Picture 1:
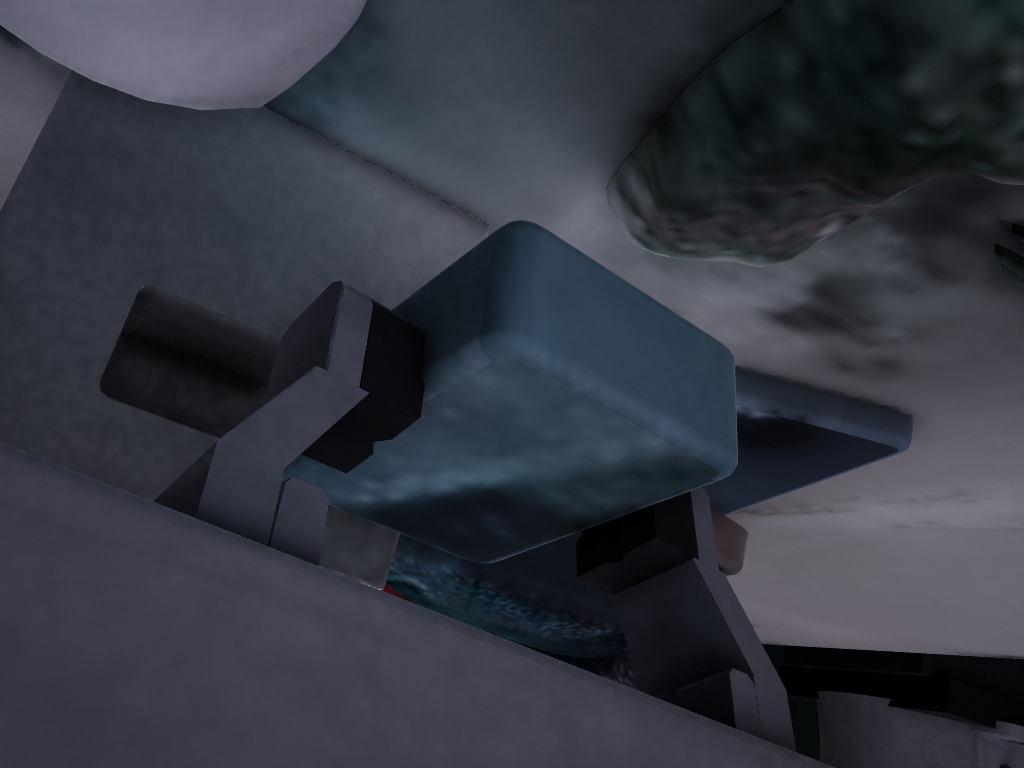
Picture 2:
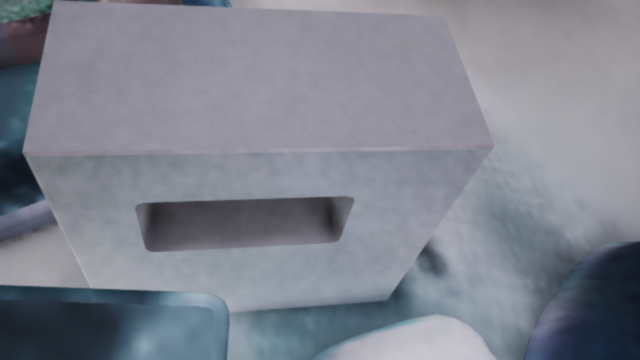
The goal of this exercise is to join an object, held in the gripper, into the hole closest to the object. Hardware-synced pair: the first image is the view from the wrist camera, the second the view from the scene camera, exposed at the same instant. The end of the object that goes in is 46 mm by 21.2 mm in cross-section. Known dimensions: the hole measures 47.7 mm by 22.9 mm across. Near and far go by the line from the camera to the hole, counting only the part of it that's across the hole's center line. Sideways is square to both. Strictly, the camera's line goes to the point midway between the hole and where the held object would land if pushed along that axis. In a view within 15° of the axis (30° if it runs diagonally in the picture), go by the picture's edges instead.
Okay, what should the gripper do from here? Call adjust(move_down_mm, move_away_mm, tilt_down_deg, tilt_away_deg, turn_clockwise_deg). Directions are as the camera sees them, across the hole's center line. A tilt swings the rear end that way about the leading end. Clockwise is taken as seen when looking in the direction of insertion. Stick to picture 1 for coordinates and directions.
adjust(-27.8, -11.3, 6, -14, 0)

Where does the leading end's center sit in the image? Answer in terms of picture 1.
(392, 477)

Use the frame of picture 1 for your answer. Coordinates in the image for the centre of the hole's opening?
(243, 384)

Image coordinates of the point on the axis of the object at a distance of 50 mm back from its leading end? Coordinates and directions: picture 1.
(576, 376)

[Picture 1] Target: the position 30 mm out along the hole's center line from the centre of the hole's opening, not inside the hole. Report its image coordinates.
(288, 350)

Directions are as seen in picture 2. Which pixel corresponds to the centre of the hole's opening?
(247, 225)

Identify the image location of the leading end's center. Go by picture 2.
(106, 295)

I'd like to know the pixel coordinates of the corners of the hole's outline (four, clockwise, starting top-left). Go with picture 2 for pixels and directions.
(133, 203), (357, 195), (338, 242), (145, 252)

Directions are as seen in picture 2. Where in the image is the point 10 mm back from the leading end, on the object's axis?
(97, 352)

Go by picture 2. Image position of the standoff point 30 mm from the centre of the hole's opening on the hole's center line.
(256, 355)

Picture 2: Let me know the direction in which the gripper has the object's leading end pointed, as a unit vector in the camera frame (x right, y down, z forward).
[0.01, -0.94, 0.34]

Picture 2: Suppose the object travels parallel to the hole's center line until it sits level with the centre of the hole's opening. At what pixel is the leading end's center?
(113, 203)

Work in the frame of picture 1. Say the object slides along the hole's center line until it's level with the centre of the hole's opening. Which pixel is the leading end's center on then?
(354, 487)

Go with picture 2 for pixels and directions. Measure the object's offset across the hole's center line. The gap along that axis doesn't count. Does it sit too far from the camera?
No.

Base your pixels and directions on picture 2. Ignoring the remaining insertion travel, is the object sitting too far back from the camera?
No.

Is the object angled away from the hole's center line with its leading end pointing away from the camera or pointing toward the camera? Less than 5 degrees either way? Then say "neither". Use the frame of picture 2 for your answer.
Toward

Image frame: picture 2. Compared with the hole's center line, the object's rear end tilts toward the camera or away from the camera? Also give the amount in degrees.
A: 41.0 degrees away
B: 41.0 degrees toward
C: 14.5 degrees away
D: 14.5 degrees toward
C
